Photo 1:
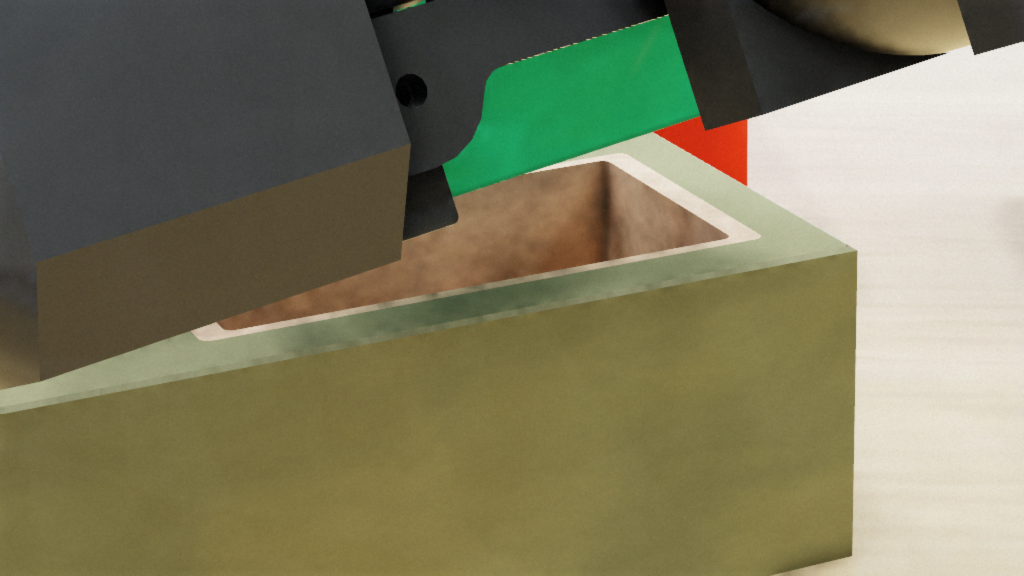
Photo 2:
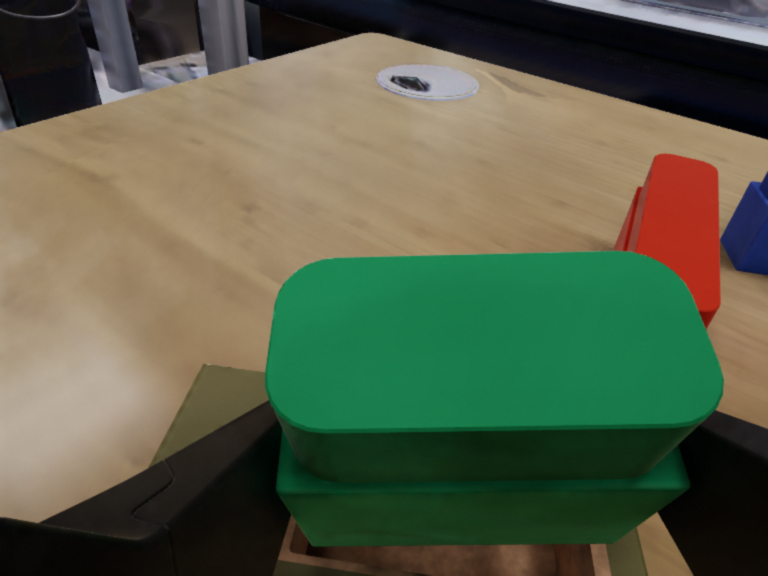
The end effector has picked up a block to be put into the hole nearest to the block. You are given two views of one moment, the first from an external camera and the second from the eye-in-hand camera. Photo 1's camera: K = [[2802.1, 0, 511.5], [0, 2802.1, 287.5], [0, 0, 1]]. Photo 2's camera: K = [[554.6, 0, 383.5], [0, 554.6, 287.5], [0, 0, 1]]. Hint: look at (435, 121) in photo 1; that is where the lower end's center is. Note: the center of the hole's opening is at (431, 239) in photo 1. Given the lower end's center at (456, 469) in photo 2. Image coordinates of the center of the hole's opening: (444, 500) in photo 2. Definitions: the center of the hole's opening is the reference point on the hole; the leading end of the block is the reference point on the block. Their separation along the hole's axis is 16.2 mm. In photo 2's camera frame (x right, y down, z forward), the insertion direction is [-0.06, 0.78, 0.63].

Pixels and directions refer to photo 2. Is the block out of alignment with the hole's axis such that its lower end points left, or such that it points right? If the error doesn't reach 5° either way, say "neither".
neither
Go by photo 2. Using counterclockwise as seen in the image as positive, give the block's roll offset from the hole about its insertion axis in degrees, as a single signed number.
7.7
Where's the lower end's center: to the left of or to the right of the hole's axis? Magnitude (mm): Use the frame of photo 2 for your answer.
Right, 1 mm
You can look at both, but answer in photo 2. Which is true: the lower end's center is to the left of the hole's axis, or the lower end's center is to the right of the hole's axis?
Right
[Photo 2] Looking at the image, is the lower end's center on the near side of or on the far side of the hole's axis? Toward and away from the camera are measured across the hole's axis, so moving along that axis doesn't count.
Near side
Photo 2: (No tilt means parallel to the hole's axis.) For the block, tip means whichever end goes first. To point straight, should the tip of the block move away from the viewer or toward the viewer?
toward
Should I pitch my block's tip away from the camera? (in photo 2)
No.
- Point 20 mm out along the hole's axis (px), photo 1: (425, 89)
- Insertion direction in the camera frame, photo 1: [0.03, 0.93, 0.35]
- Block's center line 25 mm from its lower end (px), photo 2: (465, 425)
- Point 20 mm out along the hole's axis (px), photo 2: (456, 451)
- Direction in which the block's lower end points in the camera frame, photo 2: [0.04, 0.59, 0.81]
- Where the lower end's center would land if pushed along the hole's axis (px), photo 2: (446, 507)
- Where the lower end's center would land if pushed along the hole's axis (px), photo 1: (440, 242)
